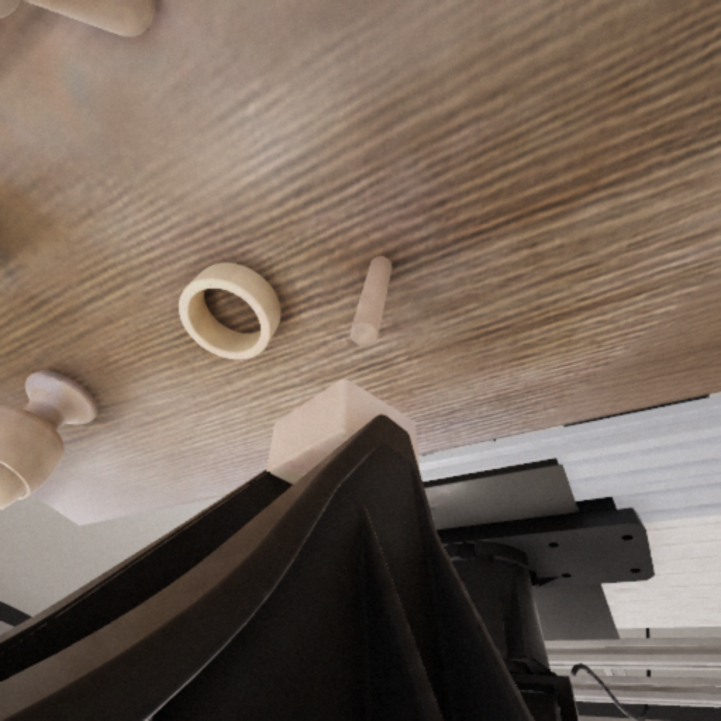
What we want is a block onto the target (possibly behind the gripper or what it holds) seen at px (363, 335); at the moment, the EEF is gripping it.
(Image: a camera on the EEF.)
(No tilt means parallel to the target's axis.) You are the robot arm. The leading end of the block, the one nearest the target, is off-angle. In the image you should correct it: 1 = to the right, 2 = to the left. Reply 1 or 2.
1
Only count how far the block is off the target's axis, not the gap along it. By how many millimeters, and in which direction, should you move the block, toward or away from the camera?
15.4 mm toward the camera
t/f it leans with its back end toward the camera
false
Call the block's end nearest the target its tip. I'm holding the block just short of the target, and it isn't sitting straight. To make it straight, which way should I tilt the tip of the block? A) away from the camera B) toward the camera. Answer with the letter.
A
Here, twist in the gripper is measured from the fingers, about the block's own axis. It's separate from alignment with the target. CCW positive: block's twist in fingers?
+7°
